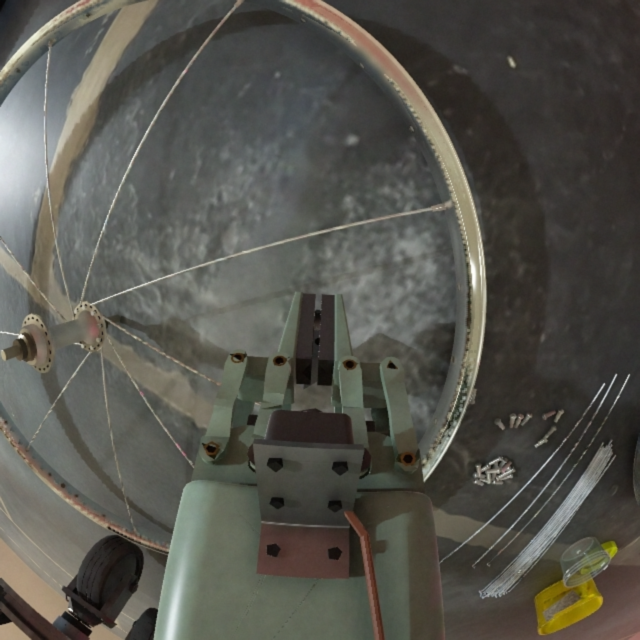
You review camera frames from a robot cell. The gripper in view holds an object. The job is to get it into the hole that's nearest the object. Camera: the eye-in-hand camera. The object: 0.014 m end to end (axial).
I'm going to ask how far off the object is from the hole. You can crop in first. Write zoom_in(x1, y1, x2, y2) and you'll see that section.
zoom_in(260, 290, 360, 390)
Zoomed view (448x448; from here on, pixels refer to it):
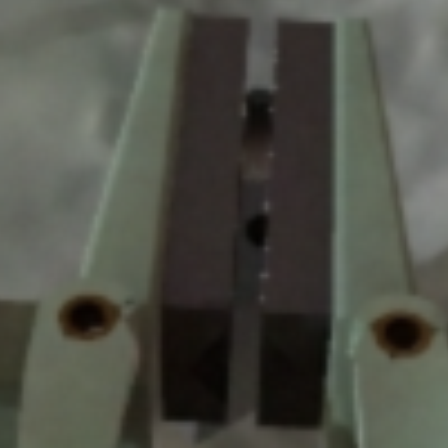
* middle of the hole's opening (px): (268, 231)
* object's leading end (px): (255, 170)
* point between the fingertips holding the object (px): (259, 90)
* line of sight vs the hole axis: 45°
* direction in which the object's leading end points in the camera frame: [-0.05, 0.76, 0.65]
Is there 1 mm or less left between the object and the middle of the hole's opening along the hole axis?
no
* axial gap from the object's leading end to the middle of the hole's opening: 7.9 mm
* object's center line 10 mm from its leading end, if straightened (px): (260, 116)
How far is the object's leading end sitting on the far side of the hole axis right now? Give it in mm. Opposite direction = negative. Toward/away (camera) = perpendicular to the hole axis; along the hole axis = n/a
4.1
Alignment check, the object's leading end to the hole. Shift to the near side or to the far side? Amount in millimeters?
4.1 mm to the near side
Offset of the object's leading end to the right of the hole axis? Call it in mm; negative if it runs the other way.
-2.8
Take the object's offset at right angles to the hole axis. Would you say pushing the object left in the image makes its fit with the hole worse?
Yes
